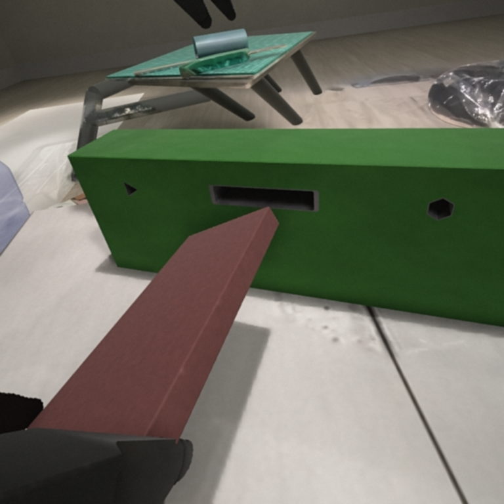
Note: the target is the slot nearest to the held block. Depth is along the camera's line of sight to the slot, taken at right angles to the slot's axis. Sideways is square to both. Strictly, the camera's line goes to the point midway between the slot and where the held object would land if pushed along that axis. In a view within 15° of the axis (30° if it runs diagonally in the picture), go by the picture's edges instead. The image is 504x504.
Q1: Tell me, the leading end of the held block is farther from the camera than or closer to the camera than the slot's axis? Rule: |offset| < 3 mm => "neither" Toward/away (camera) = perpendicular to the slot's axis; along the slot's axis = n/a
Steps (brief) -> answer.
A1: Leading end at [231, 229], slot at [261, 197]
Gap along the axis ≈ 15.8 mm
Pushed straight in, it lands at [246, 206]
Its miss has a component of 15.6 px farther from the camera
Scale that way ≈ 2.2 px/mm
Offset = 15.6 / 2.2 = 7.1 mm
=> Farther

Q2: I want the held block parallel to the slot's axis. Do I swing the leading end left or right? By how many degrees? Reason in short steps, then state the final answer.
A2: Leading end at [231, 229]
50 mm back along its center line: [153, 344]
If it were straight, that would be at [154, 345]
The difference has a component of 0.5 px left
At about 4.18 px/mm, that's 0.5 / 4.18 = 0.1 mm
Its tail end leans asin(0.1 / 50) = 0° that way
=> 0°

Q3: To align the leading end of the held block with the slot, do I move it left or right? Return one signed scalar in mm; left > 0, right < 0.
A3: -2.8

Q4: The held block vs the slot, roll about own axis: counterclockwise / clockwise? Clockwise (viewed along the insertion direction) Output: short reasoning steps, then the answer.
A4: Across its leading end, its midline runs from [225, 221] to [236, 237]
Matched to the slot, that would run from [229, 221] to [232, 238]
So it's rolled about 25° counterclockwise
=> Counterclockwise

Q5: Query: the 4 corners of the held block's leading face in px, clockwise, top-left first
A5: [188, 235], [269, 205], [280, 223], [199, 250]

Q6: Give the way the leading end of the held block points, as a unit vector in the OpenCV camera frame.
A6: [0.33, -0.60, 0.73]

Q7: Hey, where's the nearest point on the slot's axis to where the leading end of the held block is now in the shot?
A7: [247, 220]
